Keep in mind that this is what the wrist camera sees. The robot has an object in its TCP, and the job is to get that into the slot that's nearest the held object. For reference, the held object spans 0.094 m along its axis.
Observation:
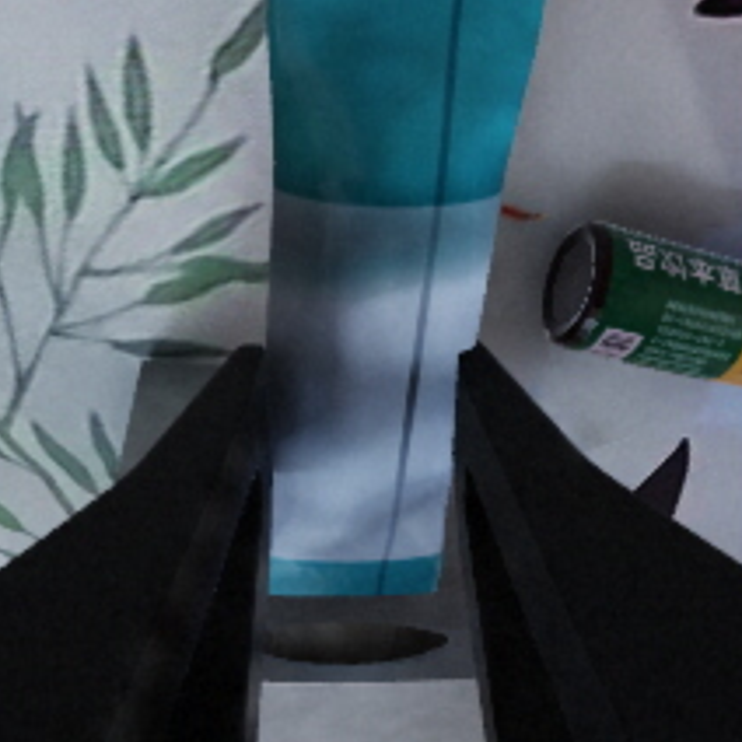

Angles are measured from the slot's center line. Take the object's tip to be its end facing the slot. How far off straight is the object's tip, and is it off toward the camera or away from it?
5°, away from the camera
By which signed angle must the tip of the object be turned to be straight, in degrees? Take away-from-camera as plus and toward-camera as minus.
-5°
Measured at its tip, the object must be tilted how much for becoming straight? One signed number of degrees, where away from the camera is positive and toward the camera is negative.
-5°
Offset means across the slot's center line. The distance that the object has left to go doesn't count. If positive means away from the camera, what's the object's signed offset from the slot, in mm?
+2.9 mm
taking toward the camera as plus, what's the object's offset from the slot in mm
-2.9 mm
